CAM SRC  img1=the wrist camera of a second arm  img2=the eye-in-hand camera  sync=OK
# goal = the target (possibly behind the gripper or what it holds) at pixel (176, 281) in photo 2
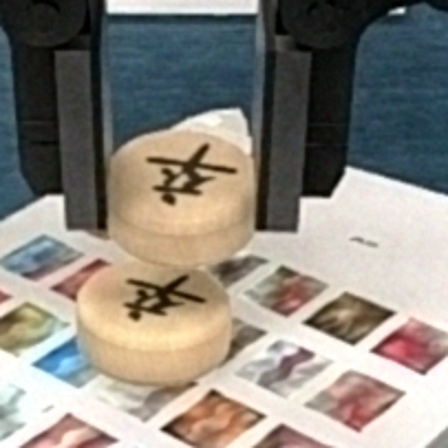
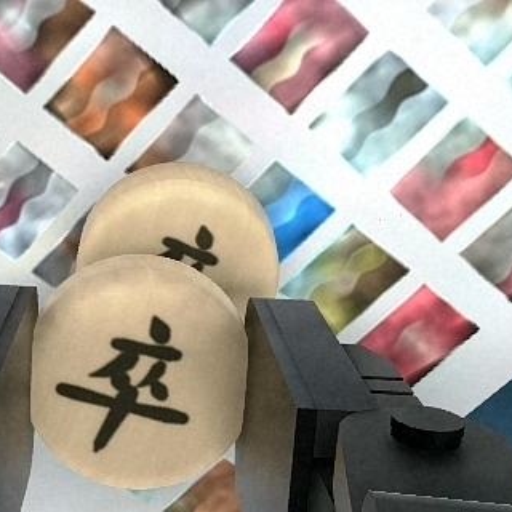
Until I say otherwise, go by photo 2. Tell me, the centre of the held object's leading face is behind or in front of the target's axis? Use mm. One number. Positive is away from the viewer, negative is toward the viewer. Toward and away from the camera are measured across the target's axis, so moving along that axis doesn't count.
4.4
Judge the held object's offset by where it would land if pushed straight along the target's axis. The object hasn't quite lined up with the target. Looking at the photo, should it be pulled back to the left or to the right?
It should be pulled back to the right.
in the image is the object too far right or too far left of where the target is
too far left
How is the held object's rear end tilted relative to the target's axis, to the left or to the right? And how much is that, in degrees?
1° right
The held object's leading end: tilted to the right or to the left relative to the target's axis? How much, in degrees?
1° left
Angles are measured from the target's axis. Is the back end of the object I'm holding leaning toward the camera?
Yes.
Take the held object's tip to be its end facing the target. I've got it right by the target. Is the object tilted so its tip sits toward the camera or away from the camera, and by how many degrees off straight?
Tip away from the camera, 10°
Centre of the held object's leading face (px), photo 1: [181, 221]
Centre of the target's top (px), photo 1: [154, 295]
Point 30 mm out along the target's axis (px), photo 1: [157, 130]
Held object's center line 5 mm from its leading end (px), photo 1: [181, 197]
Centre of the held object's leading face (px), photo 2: [138, 356]
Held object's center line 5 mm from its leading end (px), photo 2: [138, 371]
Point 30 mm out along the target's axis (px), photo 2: [176, 412]
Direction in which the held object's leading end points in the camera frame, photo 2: [0.04, -0.28, 0.96]
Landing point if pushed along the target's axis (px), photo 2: [141, 311]
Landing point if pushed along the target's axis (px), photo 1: [179, 281]
